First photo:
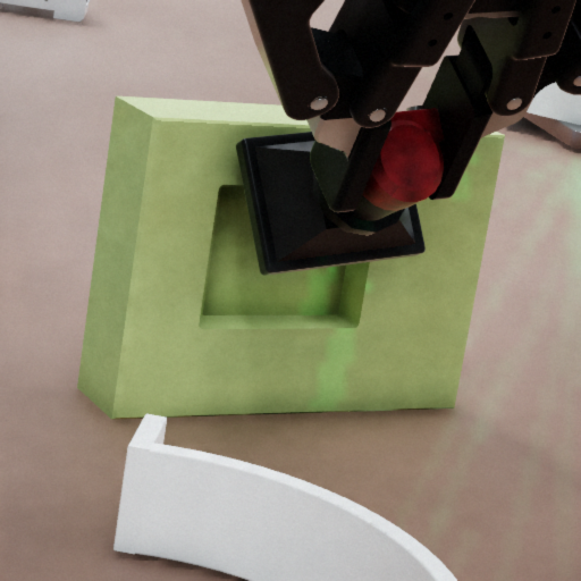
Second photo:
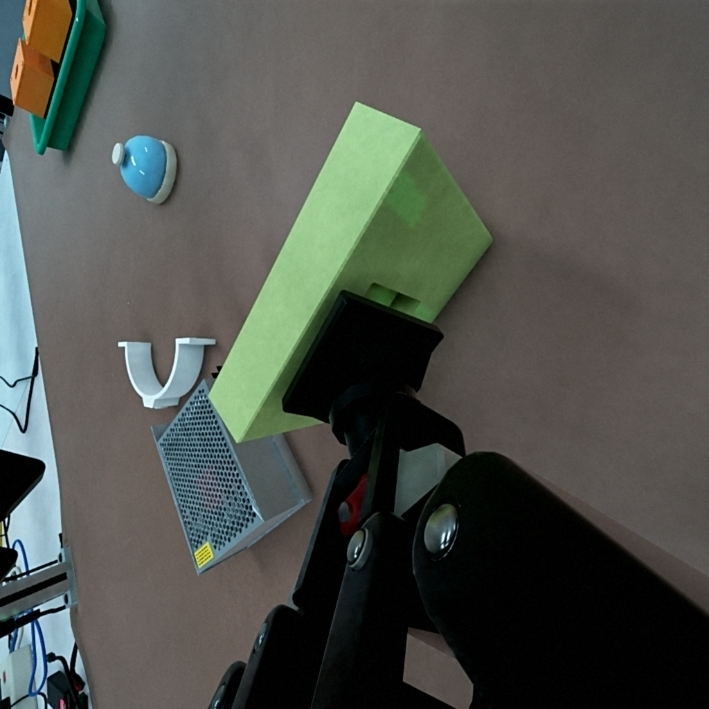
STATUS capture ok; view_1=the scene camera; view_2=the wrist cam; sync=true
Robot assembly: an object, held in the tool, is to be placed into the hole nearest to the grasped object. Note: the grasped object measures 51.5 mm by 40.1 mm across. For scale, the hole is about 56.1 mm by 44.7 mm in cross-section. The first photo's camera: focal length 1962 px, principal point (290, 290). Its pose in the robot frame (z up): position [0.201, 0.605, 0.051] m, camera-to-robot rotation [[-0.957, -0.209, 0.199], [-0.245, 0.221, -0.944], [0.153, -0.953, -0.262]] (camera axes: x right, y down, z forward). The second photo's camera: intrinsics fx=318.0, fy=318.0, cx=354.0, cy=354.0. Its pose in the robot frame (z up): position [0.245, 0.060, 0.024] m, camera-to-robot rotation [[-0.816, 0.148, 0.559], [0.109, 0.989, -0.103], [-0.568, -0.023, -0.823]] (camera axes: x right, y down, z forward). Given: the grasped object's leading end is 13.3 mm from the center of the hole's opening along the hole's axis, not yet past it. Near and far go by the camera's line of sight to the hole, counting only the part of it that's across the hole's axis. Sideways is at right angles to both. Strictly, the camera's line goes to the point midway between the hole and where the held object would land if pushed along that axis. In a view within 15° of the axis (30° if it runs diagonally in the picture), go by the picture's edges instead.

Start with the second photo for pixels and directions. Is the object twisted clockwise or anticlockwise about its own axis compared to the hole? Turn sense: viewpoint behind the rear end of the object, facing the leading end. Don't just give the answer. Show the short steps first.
Across its leading end, its midline runs from (307, 349) to (399, 375)
Matched to the hole, that would run from (310, 343) to (395, 379)
So it's rolled about 8° anticlockwise
So: anticlockwise
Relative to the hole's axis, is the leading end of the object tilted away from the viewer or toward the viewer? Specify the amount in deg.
25 degrees away
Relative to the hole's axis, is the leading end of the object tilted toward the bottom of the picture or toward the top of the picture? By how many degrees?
17 degrees up
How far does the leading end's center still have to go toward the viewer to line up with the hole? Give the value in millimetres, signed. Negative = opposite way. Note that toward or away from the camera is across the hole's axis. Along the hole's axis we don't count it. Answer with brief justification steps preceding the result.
The second photo: leading end at (357, 363), hole at (364, 345)
The first photo: leading end at (326, 200), hole at (291, 258)
Let g be the gap along the axis, d the offset away from the second photo's camera, and s the offset downward in the second photo
s ≈ 7.2 mm
In the second photo it looks 2.5 mm out along the axis: 0.89 g + 0.45 d - 0.01 s = 2.5
In the first photo it looks -20.0 mm across the axis (down is positive): 1.0 d + 0.09 s = -20.0
Solving: g = 13.3 mm, d = -20.6 mm
So: -20.6
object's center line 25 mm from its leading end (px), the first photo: (360, 179)
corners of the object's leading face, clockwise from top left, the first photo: (233, 143), (391, 127), (417, 256), (259, 277)
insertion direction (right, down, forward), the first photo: [-0.47, -0.30, 0.83]
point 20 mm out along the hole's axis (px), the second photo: (395, 375)
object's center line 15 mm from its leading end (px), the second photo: (366, 392)
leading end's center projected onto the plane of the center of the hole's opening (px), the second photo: (335, 341)
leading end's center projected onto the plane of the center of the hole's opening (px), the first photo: (305, 188)
